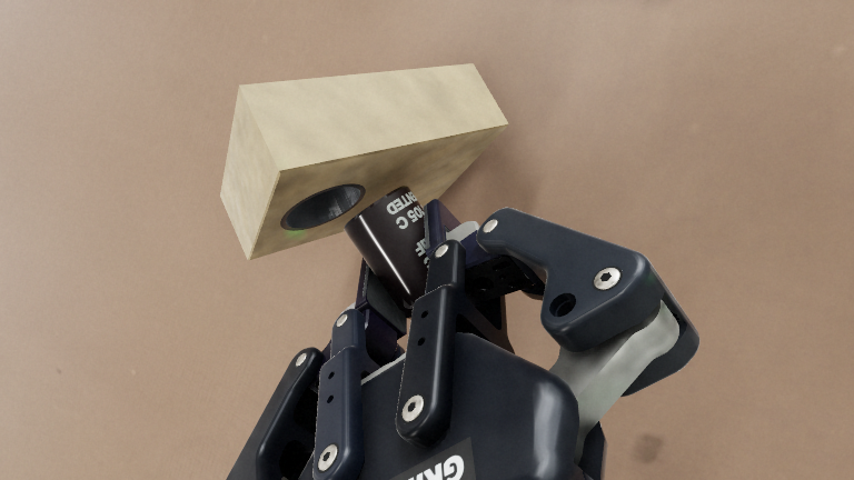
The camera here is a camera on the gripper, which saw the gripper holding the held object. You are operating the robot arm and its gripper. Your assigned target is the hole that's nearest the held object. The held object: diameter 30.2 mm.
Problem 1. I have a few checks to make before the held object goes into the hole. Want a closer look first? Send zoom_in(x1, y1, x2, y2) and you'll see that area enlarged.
zoom_in(220, 110, 520, 410)
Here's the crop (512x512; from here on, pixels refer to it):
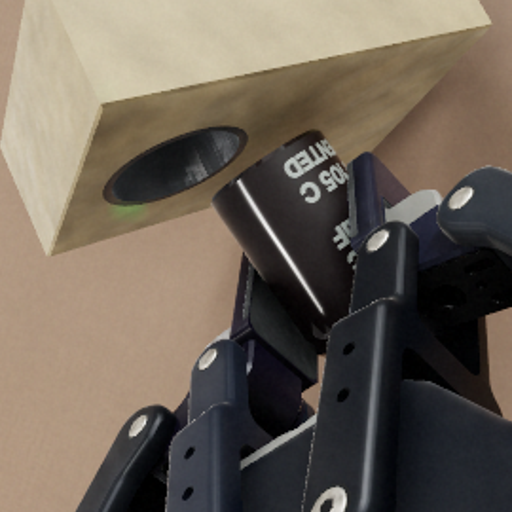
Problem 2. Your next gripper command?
Tilt the held object's back end 9° left and 12° towards the camera, pivoting on its leading end. Shift the held object 18.0 mm left and 1.2 mm away from the camera. Then guide it straight in.
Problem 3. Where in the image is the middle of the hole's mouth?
[177, 167]
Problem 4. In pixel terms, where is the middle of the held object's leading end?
[263, 164]
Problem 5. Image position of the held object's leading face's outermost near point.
[265, 155]
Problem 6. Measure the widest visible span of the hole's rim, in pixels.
137 px
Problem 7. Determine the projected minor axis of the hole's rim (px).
47 px
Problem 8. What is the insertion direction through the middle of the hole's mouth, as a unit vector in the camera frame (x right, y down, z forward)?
[-0.45, -0.87, 0.19]
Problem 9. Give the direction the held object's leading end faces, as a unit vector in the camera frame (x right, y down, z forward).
[-0.57, -0.82, -0.03]
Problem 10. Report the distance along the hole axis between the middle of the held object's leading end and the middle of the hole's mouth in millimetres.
8.5 mm
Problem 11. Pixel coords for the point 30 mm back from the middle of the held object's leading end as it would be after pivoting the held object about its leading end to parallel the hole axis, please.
[322, 280]
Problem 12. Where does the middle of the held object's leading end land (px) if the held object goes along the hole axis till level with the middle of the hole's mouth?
[248, 132]
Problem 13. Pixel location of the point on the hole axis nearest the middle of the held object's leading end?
[192, 199]
